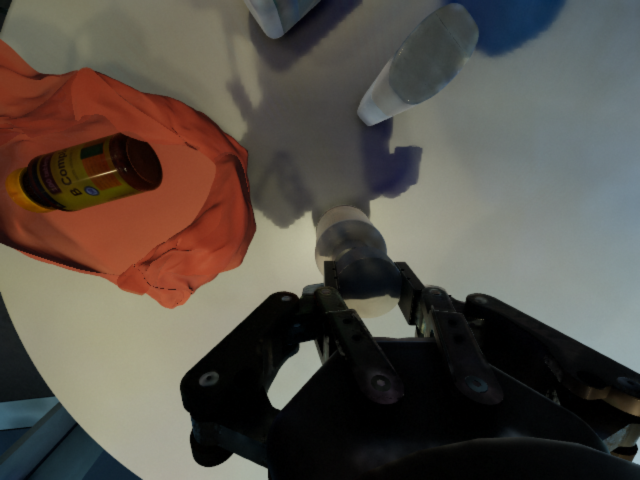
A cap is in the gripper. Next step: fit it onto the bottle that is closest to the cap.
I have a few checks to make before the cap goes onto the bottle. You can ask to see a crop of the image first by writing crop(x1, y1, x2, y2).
crop(310, 210, 420, 320)
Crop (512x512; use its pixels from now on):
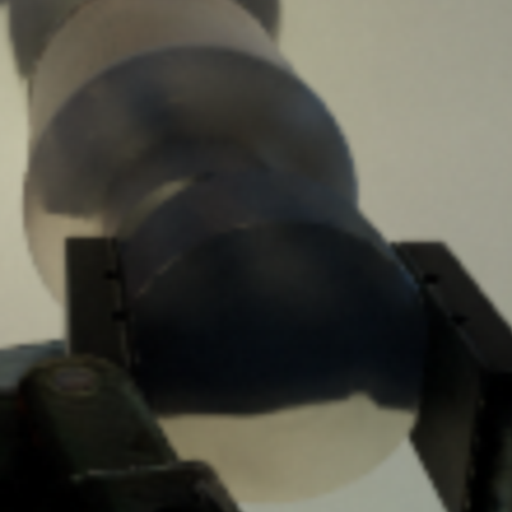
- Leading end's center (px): [251, 300]
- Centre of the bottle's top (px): [209, 271]
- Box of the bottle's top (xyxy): [105, 173, 314, 364]
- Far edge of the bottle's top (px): [239, 360]
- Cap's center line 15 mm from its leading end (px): [269, 354]
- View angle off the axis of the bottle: 25.0 degrees
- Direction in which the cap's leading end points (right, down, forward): [0.00, -0.33, 0.95]
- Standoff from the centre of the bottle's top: 1.62 cm
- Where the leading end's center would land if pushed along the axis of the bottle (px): [234, 253]

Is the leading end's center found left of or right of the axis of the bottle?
Right

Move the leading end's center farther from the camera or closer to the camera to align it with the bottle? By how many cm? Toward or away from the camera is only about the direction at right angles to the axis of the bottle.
Farther, 0.16 cm

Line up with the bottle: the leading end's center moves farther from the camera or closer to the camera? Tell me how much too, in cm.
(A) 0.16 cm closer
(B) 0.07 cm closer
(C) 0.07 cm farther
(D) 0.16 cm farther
D
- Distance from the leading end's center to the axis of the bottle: 0.46 cm
